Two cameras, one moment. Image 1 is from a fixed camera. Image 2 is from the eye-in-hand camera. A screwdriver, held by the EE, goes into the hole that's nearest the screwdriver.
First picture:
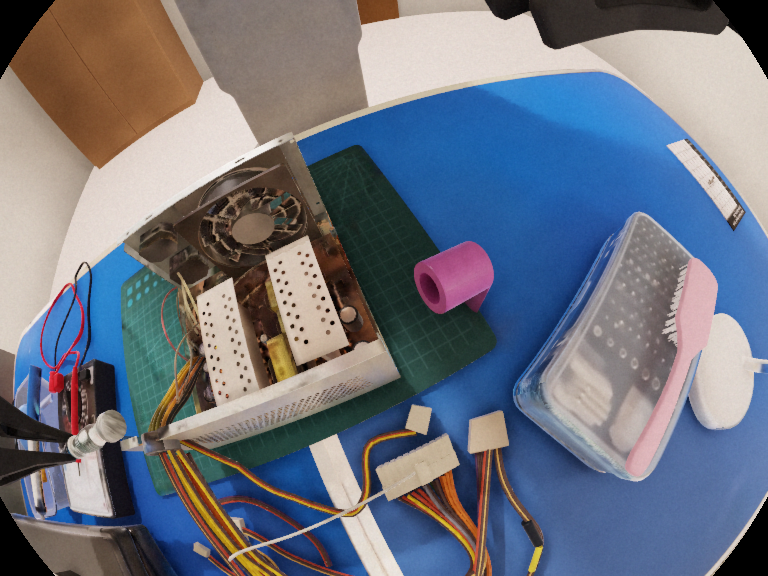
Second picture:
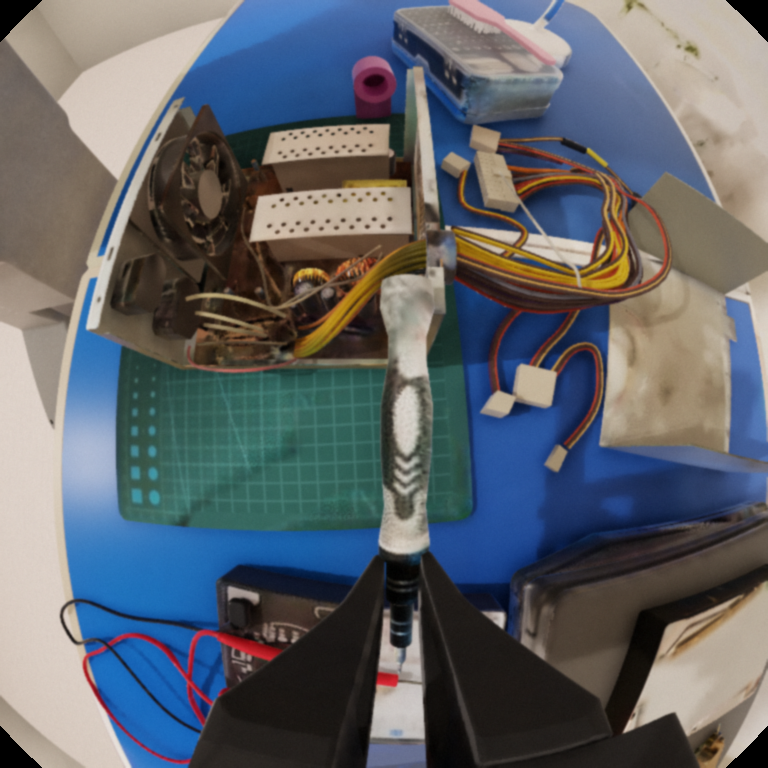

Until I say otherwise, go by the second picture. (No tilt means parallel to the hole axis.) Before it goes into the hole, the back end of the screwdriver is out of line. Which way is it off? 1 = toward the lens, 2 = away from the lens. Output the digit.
2
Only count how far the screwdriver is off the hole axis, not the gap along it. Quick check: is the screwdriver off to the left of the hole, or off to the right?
It's off to the left.
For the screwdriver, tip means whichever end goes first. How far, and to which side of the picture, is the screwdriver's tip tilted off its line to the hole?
10° to the right
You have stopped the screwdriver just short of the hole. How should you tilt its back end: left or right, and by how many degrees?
Right, 10°
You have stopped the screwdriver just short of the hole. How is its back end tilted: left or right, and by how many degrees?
Left, 10°
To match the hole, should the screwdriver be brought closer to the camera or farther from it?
Farther
